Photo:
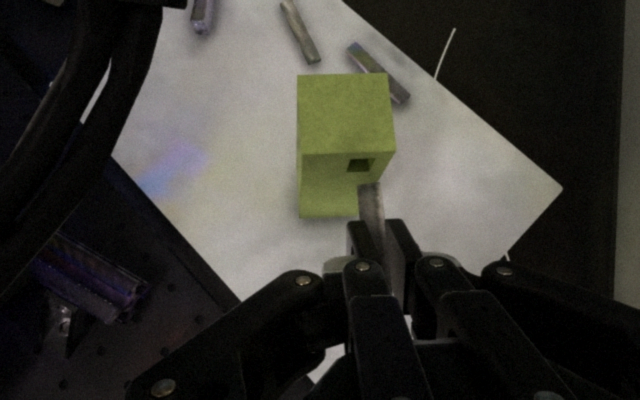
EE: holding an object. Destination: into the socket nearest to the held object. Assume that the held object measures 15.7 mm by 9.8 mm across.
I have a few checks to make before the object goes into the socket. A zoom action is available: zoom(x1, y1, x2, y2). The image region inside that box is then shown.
zoom(290, 120, 420, 250)
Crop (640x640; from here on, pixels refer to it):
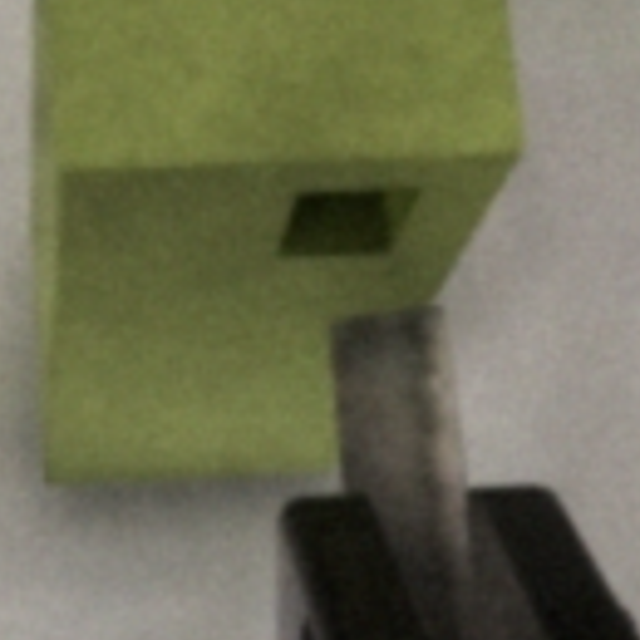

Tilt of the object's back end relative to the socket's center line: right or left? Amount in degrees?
0°

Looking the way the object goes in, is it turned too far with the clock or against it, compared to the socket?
Against it

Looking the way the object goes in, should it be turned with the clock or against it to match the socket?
With it

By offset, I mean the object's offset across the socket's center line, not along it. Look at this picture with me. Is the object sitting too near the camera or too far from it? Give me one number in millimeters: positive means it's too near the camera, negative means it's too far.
-3.2 mm

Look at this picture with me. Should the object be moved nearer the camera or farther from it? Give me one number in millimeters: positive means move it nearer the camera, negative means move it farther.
+3.2 mm
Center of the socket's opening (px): [346, 224]
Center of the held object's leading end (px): [392, 340]
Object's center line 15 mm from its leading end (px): [409, 503]
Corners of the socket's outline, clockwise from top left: [298, 191], [424, 186], [390, 254], [275, 259]
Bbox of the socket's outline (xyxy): [275, 186, 424, 259]
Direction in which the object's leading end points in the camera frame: [-0.05, -0.93, 0.35]
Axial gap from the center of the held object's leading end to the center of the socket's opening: 10.0 mm
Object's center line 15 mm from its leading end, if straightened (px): [409, 507]
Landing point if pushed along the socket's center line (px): [381, 233]
